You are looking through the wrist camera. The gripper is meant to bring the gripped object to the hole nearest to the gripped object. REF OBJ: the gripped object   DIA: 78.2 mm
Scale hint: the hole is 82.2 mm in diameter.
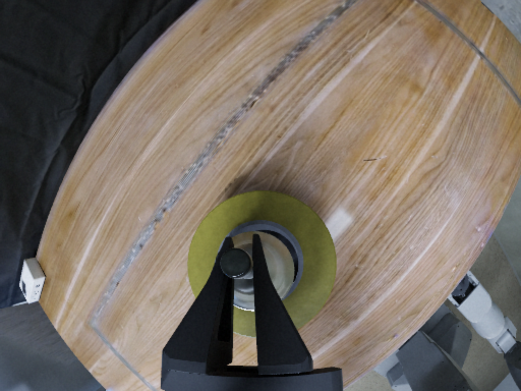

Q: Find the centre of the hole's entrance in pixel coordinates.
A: (258, 262)
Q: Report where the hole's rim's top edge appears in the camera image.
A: (258, 224)
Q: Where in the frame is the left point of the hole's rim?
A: (220, 262)
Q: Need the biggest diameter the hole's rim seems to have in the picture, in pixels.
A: 79
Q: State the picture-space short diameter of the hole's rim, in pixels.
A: 78
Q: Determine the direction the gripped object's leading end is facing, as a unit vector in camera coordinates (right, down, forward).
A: [0.04, 0.34, 0.94]
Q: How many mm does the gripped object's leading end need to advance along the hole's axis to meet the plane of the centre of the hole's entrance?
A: Can't tell exactly when looking along the axis: about 0 to 19 mm. A side view would settle it.
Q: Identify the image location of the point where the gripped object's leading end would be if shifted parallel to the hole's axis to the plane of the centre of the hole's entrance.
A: (255, 271)
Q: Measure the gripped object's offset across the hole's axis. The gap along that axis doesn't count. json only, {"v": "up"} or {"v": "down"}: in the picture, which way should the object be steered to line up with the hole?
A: {"v": "up"}
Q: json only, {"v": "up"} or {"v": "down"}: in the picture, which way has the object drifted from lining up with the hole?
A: {"v": "down"}
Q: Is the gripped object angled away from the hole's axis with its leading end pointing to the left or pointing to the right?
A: Left
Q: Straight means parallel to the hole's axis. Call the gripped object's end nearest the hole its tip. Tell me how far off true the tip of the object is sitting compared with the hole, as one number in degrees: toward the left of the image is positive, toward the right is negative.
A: 5°
